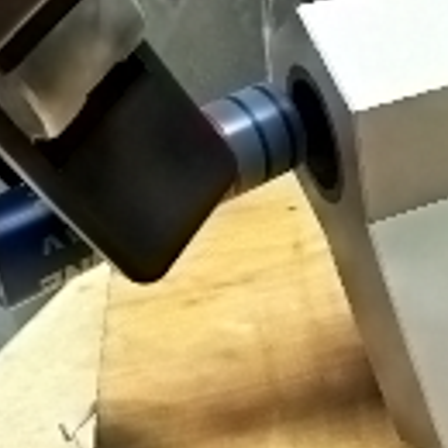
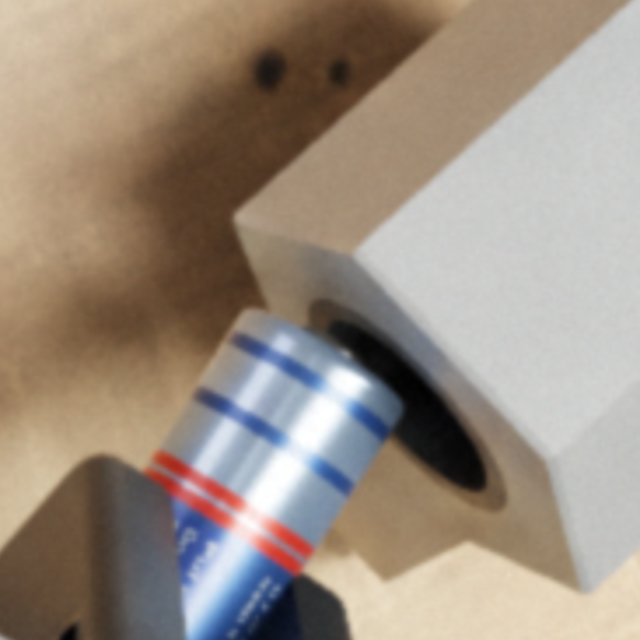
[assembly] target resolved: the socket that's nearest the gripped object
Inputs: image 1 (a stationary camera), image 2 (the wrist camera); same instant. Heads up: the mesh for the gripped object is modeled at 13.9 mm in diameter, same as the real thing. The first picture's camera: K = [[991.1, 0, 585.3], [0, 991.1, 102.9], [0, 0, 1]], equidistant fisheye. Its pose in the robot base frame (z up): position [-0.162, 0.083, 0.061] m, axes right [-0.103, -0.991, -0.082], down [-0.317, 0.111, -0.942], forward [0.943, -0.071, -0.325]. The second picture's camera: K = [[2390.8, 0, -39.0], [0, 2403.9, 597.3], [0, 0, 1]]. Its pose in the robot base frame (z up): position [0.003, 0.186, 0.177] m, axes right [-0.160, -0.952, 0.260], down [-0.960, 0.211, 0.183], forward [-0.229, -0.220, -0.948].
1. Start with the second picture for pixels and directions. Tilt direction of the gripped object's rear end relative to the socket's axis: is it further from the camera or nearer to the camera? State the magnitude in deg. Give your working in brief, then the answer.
If it were straight, the gripped object would be seen about 75° from end-on
It's seen about 83° from end-on
Its rear end leans 83 - 75 = 8° further from the camera, so its leading end points nearer to the camera
Answer: further, 8 degrees

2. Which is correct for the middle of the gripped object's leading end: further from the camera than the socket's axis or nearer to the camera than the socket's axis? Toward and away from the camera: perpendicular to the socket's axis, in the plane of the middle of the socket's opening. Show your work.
The second picture: leading end at (335, 341), socket at (405, 406)
The first picture: leading end at (285, 121), socket at (313, 134)
Let g be the gap along the axis, d the offset away from the second picture's camera, and s the offset downward in the second picture
s ≈ -7.0 mm
In the second picture it looks 0.6 mm out along the axis: 0.97 g + 0.26 d + 0.01 s = 0.6
In the first picture it looks -3.0 mm across the axis (down is positive): 1.0 d - 0.02 s = -3.0
Solving: g = 1.5 mm, d = -3.1 mm
Answer: nearer
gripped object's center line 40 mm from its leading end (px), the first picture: (51, 229)
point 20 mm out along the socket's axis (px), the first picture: (181, 173)
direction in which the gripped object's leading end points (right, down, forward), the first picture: [0.59, -0.33, 0.73]
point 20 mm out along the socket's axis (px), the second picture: (207, 587)
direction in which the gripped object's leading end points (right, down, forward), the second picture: [0.53, -0.84, -0.05]
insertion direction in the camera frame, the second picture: [0.74, -0.67, 0.07]
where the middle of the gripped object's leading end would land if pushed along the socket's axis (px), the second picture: (350, 328)
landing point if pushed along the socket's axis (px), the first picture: (294, 119)

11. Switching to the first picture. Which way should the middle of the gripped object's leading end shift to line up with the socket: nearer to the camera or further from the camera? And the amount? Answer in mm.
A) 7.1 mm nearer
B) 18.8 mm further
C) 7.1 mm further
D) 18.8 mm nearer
A

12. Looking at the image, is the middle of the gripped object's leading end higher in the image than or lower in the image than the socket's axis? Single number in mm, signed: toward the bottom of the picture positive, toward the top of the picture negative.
-2.9

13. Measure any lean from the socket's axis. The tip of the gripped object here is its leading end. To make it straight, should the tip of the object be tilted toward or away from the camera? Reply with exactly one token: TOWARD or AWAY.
TOWARD

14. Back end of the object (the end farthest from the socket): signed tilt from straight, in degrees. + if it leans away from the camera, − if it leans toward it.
-16°
